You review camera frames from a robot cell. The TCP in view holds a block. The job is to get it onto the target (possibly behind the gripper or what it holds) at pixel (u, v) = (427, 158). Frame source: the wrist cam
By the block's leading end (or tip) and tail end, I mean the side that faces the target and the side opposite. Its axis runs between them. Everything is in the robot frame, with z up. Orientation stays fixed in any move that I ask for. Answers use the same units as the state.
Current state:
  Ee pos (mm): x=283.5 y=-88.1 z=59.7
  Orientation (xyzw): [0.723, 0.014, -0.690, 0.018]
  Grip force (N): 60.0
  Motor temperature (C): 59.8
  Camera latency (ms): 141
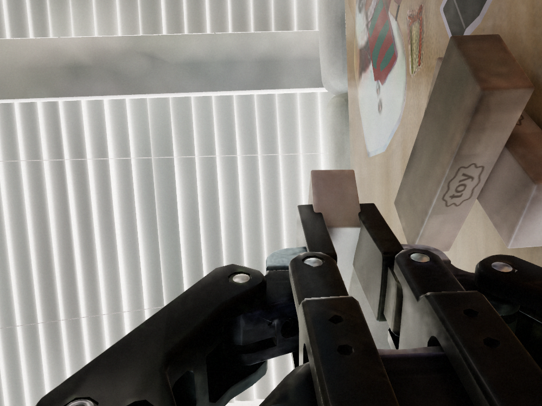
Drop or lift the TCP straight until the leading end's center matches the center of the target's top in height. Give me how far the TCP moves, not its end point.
x=0.0 y=0.0 z=-21.7
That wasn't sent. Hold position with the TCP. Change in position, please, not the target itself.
x=0.0 y=0.0 z=0.0
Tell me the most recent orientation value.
[0.723, 0.014, -0.690, 0.018]
